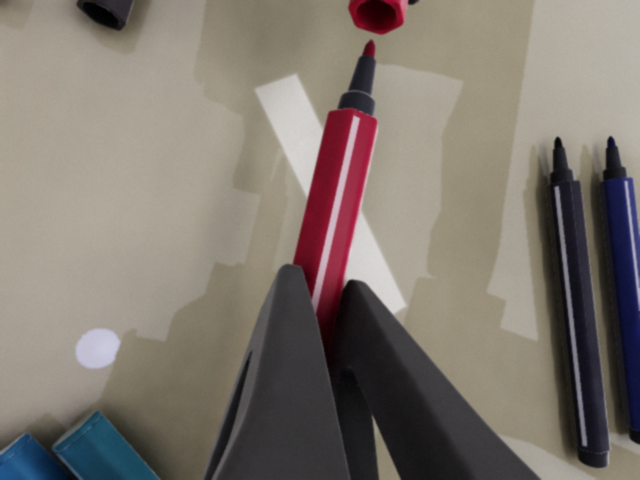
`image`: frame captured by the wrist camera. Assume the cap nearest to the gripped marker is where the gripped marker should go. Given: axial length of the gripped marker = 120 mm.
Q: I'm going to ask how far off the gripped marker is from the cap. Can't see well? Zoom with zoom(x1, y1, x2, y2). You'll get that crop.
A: zoom(250, 0, 490, 240)
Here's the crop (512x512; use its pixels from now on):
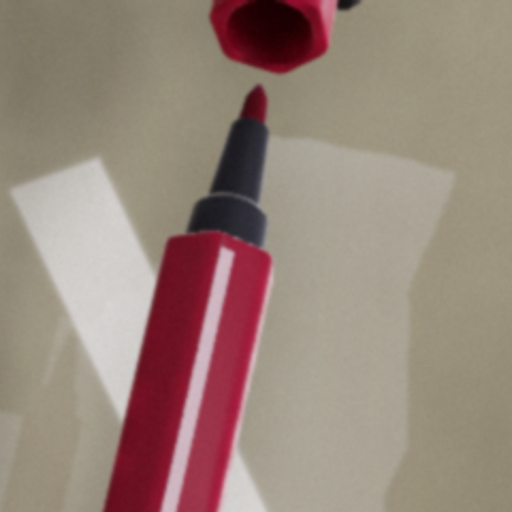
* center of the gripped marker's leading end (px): (260, 85)
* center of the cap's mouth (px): (268, 34)
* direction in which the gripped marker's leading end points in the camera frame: [0.22, -0.97, 0.10]
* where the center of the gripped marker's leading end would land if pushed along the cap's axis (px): (267, 46)
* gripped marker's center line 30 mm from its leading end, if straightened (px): (199, 387)
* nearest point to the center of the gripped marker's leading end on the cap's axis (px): (260, 73)
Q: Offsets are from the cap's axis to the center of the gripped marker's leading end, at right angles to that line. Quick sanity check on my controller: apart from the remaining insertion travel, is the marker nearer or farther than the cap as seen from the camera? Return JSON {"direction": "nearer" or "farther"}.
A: {"direction": "farther"}
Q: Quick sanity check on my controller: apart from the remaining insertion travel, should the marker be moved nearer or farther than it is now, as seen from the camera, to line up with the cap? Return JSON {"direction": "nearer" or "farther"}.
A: {"direction": "nearer"}
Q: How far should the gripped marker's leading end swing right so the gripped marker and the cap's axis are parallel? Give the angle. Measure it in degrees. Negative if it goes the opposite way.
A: -1
